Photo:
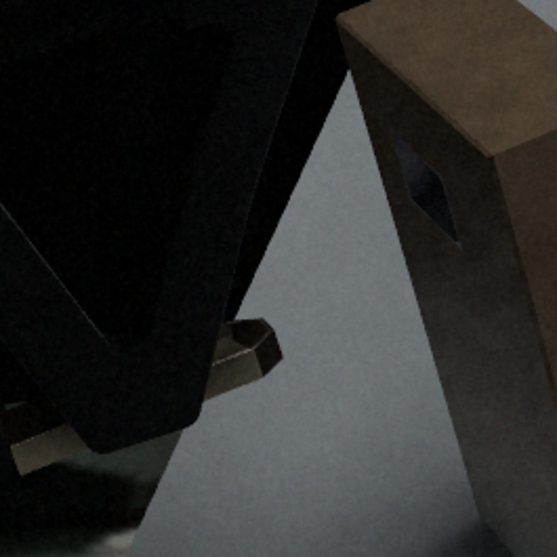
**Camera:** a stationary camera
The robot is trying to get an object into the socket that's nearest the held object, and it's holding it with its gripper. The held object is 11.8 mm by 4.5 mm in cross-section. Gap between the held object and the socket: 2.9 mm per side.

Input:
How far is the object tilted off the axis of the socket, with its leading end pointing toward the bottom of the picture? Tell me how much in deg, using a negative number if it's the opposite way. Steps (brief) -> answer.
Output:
Leading end at (273, 337)
30 mm back along its center line: (59, 424)
If it were straight, that would be at (61, 426)
The difference has a component of 2.8 px toward the top of the picture
At about 7.8 px/mm, that's 2.8 / 7.8 = 0.4 mm
Its rear end leans asin(0.4 / 30) = 1° that way, so its leading end points toward the bottom of the picture
Answer: 1
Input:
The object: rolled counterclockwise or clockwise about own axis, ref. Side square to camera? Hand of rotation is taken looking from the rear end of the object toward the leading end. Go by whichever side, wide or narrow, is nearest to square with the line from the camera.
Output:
clockwise
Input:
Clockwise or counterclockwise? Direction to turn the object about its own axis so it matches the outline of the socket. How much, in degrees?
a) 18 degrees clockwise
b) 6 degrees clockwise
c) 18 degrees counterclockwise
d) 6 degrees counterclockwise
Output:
b
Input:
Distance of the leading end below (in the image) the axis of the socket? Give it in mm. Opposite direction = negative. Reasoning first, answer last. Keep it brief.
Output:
Leading end at (273, 337), socket at (425, 188)
Gap along the axis ≈ 26.7 mm
Pushed straight in, it lands at (458, 260)
Its miss has a component of 78.7 px toward the bottom of the picture
Scale that way ≈ 7.6 px/mm
Offset = 78.7 / 7.6 = 10.4 mm
Answer: 10.4
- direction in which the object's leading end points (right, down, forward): [0.92, -0.36, 0.18]
